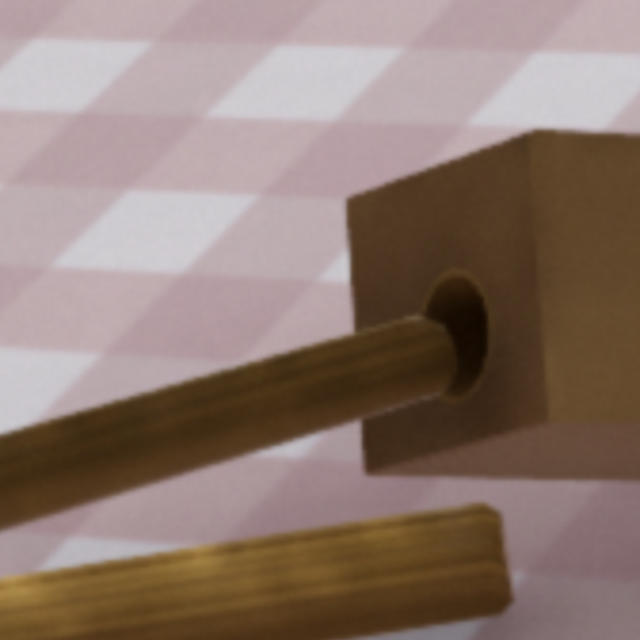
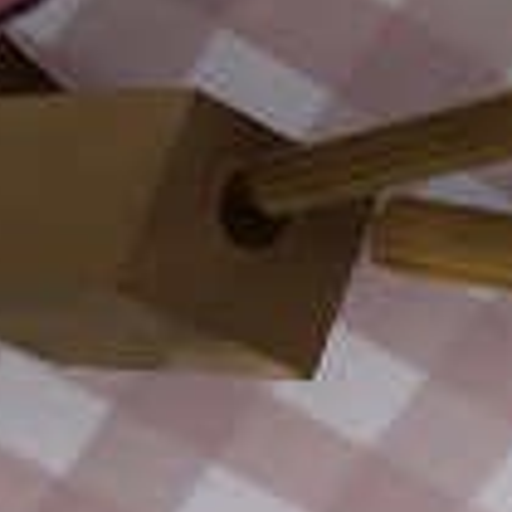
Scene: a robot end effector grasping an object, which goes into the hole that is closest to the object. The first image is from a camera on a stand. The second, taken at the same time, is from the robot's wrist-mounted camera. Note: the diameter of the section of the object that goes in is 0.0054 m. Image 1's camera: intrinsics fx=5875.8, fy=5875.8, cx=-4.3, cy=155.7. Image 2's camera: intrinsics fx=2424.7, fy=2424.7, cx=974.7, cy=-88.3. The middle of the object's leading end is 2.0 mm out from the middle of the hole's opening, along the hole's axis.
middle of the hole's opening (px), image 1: (455, 335)
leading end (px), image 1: (442, 351)
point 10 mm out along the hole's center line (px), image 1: (317, 331)
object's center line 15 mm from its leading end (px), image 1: (228, 414)
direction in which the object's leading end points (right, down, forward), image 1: [0.89, -0.24, 0.39]
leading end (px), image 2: (263, 188)
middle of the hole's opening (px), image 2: (256, 208)
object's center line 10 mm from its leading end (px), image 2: (358, 163)
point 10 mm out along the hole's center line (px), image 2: (330, 207)
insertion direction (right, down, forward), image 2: [-0.79, 0.08, 0.61]
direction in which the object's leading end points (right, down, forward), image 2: [-0.89, 0.24, 0.38]
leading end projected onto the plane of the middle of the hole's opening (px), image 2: (249, 188)
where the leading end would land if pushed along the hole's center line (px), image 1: (468, 351)

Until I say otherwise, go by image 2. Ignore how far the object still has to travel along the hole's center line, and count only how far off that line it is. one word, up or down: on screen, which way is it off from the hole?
up

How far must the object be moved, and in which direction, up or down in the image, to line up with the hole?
1.7 mm down

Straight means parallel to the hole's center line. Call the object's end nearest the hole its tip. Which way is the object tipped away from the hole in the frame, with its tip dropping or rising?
dropping

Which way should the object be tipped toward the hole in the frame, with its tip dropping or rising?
rising

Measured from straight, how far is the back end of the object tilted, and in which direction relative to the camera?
14°, away from the camera

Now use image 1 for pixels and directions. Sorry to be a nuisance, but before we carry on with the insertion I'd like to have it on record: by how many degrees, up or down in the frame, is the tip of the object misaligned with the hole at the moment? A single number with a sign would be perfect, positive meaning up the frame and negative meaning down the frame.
+17°

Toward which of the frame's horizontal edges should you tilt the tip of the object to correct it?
Toward the bottom edge
